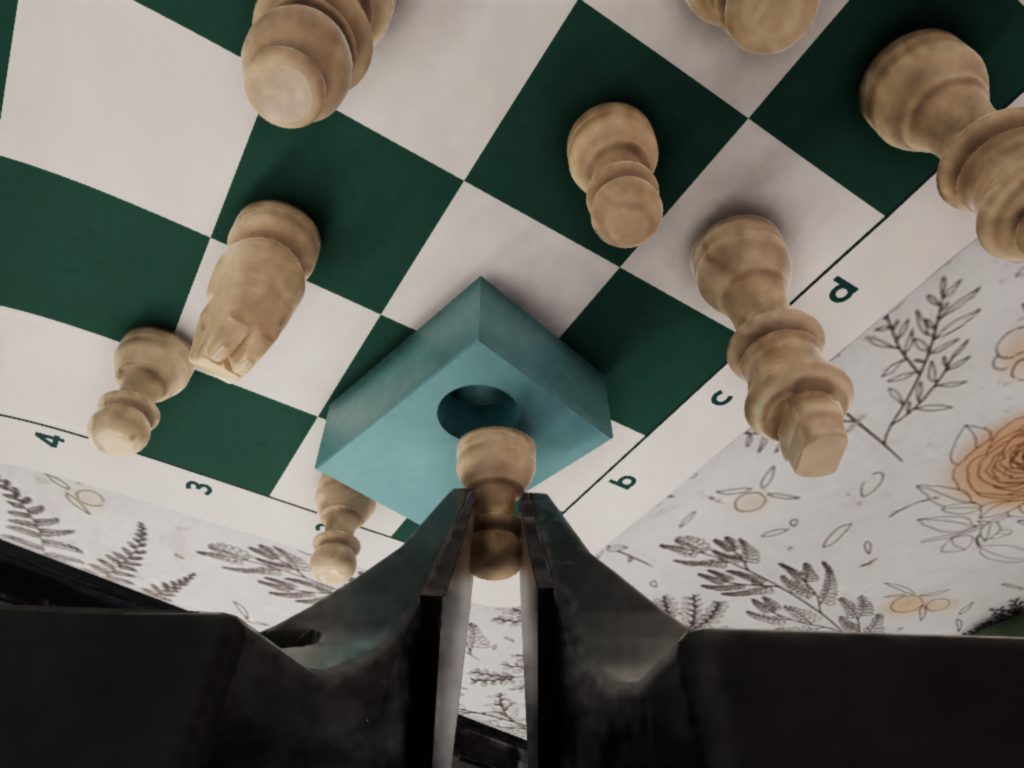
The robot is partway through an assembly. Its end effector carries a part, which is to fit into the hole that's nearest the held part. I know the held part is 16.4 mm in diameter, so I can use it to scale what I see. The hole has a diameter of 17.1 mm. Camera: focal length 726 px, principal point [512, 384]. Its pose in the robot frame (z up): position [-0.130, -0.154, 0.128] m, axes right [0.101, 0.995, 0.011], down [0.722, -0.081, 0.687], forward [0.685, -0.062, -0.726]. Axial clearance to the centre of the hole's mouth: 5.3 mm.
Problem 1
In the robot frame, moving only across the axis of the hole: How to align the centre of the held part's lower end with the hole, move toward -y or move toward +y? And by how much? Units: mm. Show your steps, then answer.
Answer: Move to the right ≈ -3.9 mm, along [0.14, 0.99, 0.00]
Move away from the viewer ≈ -4.1 mm, along [0.99, -0.14, 0.00]
y: -3.9 × 0.99 + -4.1 × -0.14 = -3.3 mm
=> 3.3 mm -y
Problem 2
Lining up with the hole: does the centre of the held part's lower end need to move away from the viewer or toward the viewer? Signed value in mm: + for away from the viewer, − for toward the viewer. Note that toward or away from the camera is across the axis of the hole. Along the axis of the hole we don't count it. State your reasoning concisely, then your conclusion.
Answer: Leading end at [496, 447], hole at [478, 414]
Gap along the axis ≈ 5.3 mm
Pushed straight in, it lands at [496, 428]
Its miss has a component of 13.3 px away from the viewer
Scale that way ≈ 3.28 px/mm
Offset = 13.3 / 3.28 = 4.1 mm
=> -4.1
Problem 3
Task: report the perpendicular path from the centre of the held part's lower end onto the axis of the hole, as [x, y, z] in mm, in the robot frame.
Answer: [-4.5, -3.3, 0.0]
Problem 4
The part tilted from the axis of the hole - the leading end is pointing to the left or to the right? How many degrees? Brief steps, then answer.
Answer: Leading end at [496, 447]
20 mm back along its center line: [494, 536]
If it were straight, that would be at [496, 527]
The difference has a component of 1.5 px to the left
At about 5.3 px/mm, that's 1.5 / 5.3 = 0.3 mm
Its rear end leans asin(0.3 / 20) = 1° that way, so its leading end points to the right
=> 1° right
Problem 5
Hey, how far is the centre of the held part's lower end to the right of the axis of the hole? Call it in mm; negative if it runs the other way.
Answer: 3.9
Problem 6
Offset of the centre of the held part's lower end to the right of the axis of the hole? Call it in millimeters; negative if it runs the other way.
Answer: 3.9
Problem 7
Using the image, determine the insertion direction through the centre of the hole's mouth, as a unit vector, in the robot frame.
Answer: [0.00, 0.00, -1.00]
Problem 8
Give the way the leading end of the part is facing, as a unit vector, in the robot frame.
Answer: [-0.16, 0.04, -0.99]
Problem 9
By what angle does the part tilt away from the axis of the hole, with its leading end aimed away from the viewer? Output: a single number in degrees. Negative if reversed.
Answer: -10
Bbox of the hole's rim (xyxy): [437, 384, 519, 442]
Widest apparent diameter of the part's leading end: 79 px
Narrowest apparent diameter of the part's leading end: 42 px
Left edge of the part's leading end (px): [456, 445]
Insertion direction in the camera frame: [-0.01, -0.69, 0.73]
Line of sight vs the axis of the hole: 46°
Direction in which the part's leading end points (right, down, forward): [0.01, -0.80, 0.60]
